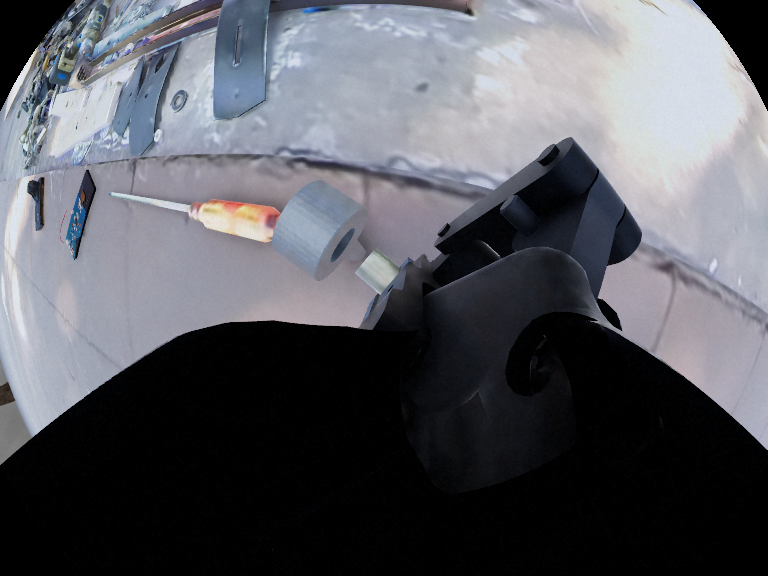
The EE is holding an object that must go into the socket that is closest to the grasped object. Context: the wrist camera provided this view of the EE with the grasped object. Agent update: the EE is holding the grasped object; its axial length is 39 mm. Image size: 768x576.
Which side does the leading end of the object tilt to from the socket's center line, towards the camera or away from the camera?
towards
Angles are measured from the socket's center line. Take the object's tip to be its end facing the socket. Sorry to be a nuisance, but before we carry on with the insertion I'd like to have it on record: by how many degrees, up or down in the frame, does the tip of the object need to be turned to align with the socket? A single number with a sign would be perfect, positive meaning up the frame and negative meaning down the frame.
-5.2°
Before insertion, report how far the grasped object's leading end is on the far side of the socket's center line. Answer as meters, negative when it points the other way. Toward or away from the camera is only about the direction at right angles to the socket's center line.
-0.0018
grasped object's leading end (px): (365, 260)
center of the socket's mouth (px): (342, 245)
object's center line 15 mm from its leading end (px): (388, 279)
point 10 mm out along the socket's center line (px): (358, 256)
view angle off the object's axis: 89.6°
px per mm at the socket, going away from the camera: 0.5
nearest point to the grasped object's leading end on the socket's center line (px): (365, 261)
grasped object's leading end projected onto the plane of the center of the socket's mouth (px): (342, 244)
